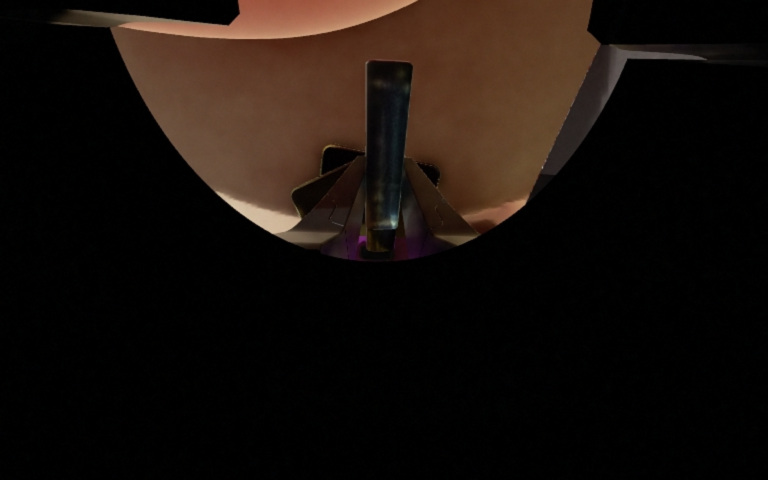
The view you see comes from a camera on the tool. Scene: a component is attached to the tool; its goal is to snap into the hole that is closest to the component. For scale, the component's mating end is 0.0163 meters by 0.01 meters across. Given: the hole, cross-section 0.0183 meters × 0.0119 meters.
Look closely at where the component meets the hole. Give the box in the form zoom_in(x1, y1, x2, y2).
zoom_in(330, 170, 460, 300)
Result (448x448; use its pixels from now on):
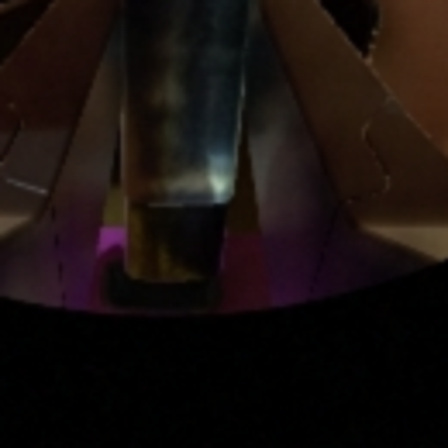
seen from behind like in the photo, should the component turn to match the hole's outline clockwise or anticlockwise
clockwise
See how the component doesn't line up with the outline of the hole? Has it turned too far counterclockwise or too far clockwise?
counterclockwise
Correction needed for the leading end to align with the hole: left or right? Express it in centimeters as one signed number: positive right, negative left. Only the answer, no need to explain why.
-0.2
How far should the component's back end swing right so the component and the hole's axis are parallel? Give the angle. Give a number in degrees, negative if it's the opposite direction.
0
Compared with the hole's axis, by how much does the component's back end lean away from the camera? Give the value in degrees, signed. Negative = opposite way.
1
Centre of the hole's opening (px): (161, 284)
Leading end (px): (173, 266)
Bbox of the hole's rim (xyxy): [107, 260, 215, 310]
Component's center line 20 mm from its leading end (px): (177, 168)
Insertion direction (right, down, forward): [-0.04, 0.77, 0.64]
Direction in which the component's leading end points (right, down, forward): [-0.05, 0.78, 0.62]
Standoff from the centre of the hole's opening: 0.2 cm
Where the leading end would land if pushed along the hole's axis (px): (172, 276)
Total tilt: 2°
